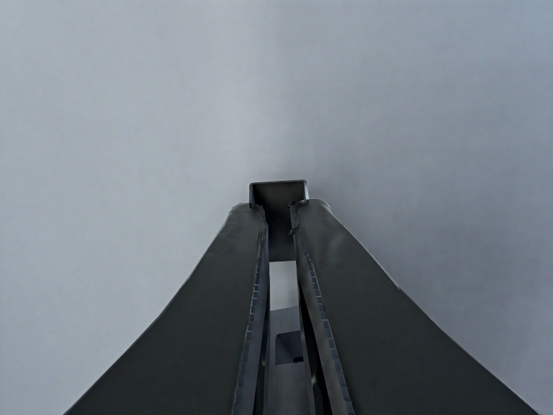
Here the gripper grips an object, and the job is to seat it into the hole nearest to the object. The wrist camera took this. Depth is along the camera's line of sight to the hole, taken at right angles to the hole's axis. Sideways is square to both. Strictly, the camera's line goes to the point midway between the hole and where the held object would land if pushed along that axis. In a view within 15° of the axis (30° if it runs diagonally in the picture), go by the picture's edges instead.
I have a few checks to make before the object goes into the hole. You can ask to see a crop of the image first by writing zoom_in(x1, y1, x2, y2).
zoom_in(150, 115, 450, 415)
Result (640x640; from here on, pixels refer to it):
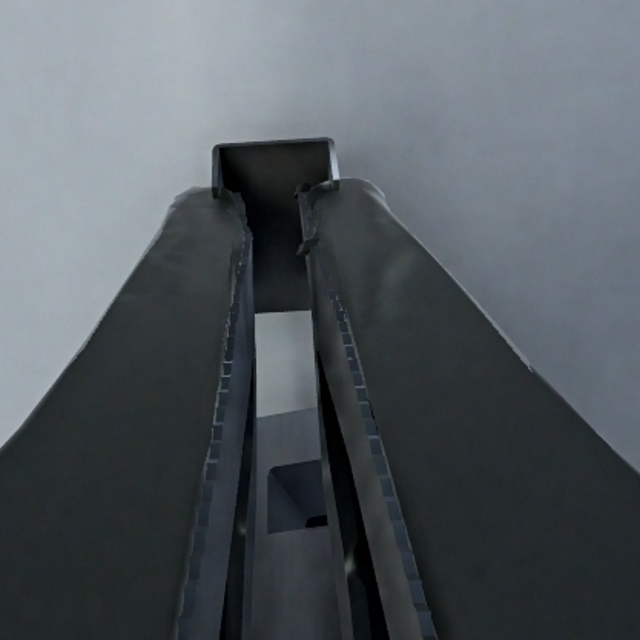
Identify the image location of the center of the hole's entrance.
[322, 491]
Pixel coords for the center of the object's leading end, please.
[285, 329]
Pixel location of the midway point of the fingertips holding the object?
[279, 234]
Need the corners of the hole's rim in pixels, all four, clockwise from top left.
[267, 467], [376, 449], [382, 517], [267, 534]
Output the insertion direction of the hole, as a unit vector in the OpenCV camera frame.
[0.33, 0.66, 0.67]
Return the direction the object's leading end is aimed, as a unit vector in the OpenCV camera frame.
[0.05, 0.71, 0.70]
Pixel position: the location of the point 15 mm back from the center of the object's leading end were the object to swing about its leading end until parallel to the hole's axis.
[226, 225]
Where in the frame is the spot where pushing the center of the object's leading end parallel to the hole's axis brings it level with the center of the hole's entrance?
[329, 404]
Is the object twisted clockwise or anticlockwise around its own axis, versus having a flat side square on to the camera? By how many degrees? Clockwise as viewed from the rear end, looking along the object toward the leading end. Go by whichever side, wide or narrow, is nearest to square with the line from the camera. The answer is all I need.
1° clockwise
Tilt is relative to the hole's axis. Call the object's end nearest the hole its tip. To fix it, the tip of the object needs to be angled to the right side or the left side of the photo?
It needs to be angled to the right side.
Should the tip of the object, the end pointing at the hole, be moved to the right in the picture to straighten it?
Yes
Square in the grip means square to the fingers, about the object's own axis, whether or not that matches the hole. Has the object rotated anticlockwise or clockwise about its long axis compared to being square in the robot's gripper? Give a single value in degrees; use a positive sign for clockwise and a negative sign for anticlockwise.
0
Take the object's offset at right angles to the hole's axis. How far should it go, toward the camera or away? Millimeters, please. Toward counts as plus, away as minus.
+7.8 mm
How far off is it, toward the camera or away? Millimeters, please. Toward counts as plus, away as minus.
-7.8 mm
